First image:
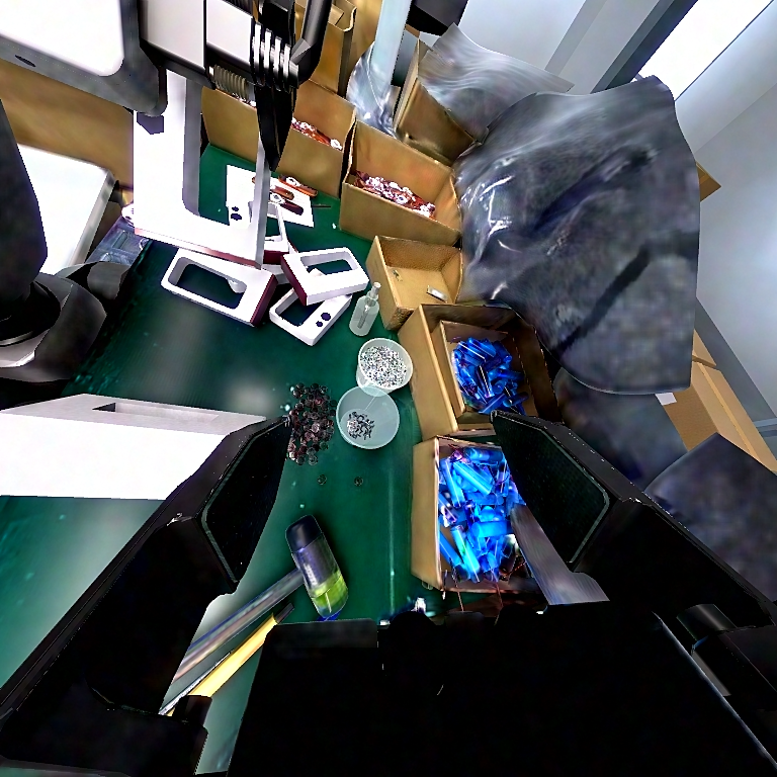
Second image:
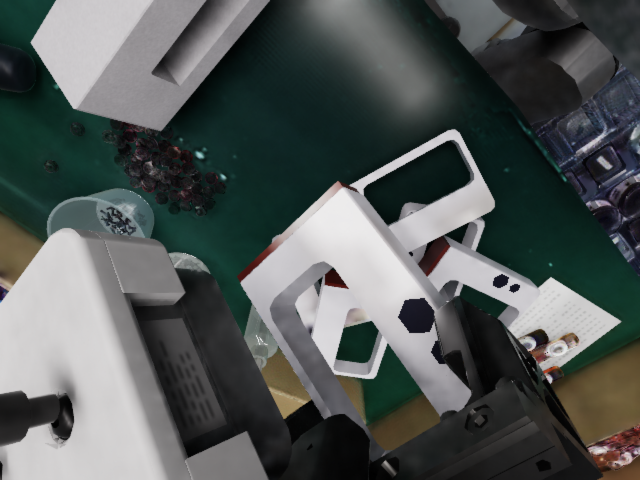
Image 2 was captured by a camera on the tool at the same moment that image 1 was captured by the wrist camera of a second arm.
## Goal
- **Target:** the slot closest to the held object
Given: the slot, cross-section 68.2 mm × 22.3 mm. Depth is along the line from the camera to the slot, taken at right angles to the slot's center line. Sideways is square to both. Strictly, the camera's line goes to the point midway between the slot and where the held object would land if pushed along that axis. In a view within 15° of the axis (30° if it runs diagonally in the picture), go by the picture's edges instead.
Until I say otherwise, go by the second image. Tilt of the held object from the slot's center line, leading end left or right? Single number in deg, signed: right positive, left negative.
1
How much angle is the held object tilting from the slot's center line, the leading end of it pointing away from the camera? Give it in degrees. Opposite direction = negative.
9
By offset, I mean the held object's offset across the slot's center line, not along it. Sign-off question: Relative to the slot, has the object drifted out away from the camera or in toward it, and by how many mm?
In toward the camera, 8.0 mm
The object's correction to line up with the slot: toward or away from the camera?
Away
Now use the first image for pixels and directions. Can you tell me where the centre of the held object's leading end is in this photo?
[205, 254]
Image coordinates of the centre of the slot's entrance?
[162, 412]
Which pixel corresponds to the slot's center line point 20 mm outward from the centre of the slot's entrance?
[165, 386]
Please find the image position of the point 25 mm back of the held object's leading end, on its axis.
[206, 212]
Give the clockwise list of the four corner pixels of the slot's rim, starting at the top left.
[90, 409], [115, 402], [219, 414], [208, 422]
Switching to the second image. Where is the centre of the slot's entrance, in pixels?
[203, 32]
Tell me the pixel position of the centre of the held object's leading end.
[295, 233]
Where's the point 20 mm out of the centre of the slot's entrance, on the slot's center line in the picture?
[224, 59]
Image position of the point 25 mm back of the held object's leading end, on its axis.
[325, 277]
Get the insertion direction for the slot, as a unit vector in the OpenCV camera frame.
[-0.59, -0.79, 0.17]
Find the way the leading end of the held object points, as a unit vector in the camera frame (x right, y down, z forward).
[-0.54, -0.78, 0.33]
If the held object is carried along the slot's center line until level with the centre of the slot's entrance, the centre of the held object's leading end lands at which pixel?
[161, 49]
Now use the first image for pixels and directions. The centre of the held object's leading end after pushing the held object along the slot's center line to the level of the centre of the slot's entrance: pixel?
[182, 421]
